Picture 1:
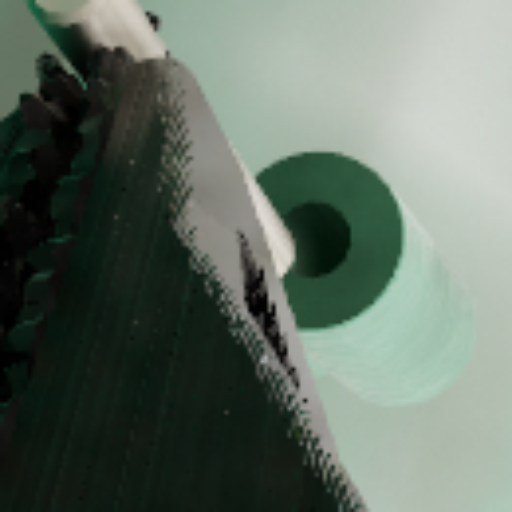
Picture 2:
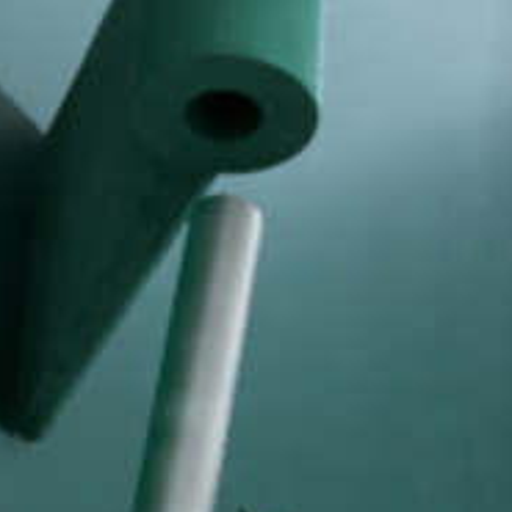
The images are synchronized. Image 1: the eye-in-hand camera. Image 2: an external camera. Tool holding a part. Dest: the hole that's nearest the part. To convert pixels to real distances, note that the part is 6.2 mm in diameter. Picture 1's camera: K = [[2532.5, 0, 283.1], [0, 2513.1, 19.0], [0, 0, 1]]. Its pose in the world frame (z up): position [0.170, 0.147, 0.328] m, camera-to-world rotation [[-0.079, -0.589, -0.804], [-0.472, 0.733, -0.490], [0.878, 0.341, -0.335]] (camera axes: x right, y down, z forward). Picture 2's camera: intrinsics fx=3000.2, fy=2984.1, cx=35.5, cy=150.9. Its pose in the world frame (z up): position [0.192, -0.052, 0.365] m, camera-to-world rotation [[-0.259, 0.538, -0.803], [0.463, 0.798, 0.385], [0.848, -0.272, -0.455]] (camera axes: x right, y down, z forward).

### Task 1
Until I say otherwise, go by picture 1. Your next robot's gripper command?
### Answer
Swing the part's back end 6.5° toward the bottom of the picture, pivoting on its leading end. Move the part 2.9 mm right and 2.9 mm toward the top of the picture. Then guide it straight in.
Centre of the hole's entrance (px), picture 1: (312, 239)
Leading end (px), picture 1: (260, 254)
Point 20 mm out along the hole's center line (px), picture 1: (257, 183)
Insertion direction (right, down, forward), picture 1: [0.23, 0.31, 0.92]
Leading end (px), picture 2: (227, 213)
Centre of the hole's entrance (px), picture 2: (223, 115)
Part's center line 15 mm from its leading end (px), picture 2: (202, 347)
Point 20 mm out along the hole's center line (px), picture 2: (212, 303)
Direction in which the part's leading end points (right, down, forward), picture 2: [0.18, -0.72, 0.67]
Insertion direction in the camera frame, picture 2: [0.09, -0.78, 0.63]
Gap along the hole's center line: 7.5 mm
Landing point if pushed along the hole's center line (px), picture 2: (231, 145)
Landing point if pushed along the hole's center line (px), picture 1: (281, 273)

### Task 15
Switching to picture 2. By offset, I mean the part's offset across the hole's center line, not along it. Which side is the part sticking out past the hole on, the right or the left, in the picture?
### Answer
right

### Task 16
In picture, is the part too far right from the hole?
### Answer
Yes
